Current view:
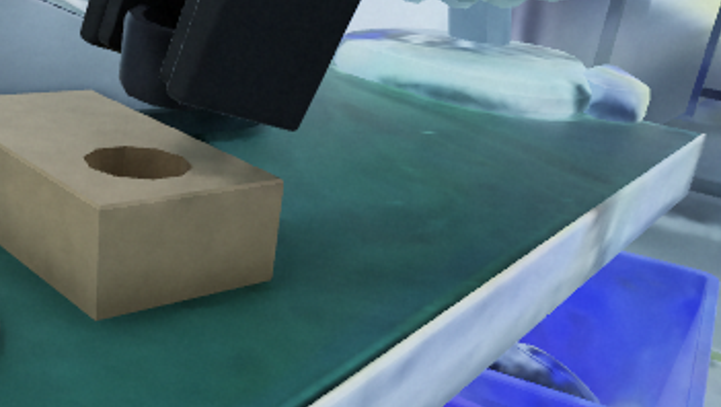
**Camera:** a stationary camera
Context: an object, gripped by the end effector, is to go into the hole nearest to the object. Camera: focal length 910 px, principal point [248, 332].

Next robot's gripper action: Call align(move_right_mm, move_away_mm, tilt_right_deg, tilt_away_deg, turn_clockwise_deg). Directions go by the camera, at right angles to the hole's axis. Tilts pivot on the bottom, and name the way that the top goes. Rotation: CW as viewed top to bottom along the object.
align(-4.2, 1.4, -4, 6, 0)

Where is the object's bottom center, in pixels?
[169, 92]

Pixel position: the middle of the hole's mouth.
[138, 162]

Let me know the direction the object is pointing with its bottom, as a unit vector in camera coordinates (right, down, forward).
[-0.17, 0.82, 0.54]

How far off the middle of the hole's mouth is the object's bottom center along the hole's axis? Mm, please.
11.5 mm

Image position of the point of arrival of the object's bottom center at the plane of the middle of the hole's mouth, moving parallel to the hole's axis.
[165, 166]
